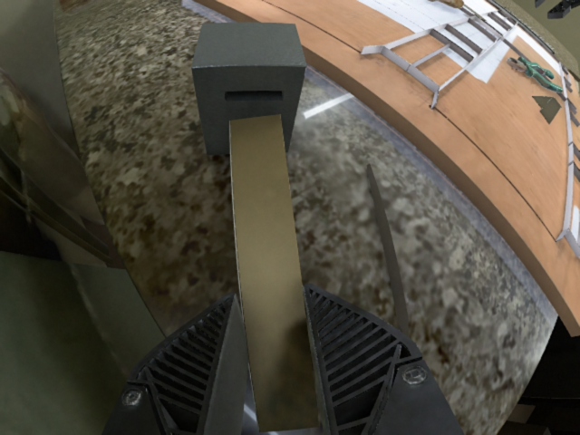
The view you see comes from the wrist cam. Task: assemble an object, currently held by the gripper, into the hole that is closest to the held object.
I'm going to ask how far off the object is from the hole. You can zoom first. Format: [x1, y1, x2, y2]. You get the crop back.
[140, 30, 440, 330]
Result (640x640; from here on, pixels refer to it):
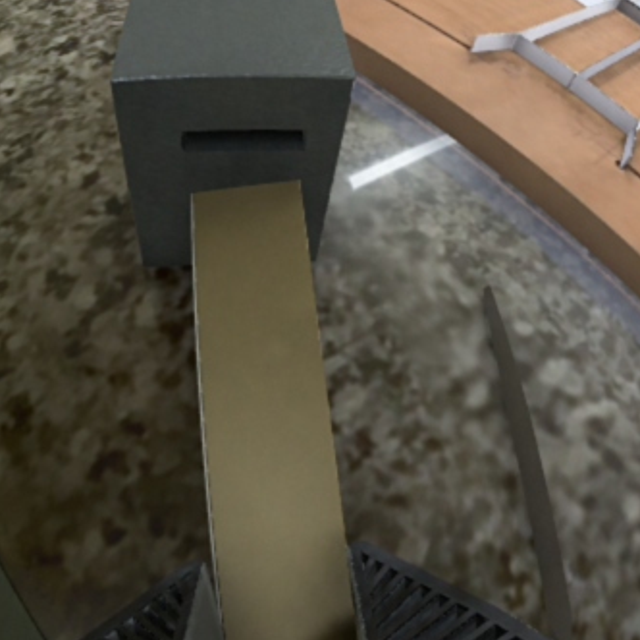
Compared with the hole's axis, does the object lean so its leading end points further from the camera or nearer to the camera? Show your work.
If it were straight, the object would be seen about 46° from end-on
It's seen about 53° from end-on
Its rear end leans 53 - 46 = 7° further from the camera, so its leading end points nearer to the camera
Final answer: nearer
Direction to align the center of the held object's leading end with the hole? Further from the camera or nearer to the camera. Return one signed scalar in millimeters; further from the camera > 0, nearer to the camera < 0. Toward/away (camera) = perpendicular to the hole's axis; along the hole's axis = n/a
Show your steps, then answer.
Leading end at (244, 187), hole at (243, 140)
Gap along the axis ≈ 15.1 mm
Pushed straight in, it lands at (242, 141)
Its miss has a component of 1.2 px further from the camera
Scale that way ≈ 3.13 px/mm
Offset = 1.2 / 3.13 = 0.4 mm
Final answer: -0.4
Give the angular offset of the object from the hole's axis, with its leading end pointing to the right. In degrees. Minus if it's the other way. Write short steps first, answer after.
Leading end at (244, 187)
50 mm back along its center line: (263, 410)
If it were straight, that would be at (257, 400)
The difference has a component of 5.6 px to the right
At about 5.59 px/mm, that's 5.6 / 5.59 = 1.0 mm
Its rear end leans asin(1.0 / 50) = 1° that way, so its leading end points to the left
Final answer: -1
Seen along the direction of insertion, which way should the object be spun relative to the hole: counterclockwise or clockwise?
It should be spun clockwise.
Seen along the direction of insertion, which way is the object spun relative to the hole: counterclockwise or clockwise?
It's spun counterclockwise.
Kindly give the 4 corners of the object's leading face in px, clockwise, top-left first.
(192, 193), (298, 180), (298, 182), (192, 195)
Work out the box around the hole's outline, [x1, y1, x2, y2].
[180, 129, 307, 151]
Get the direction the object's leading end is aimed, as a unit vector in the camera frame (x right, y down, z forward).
[-0.12, -0.96, 0.27]
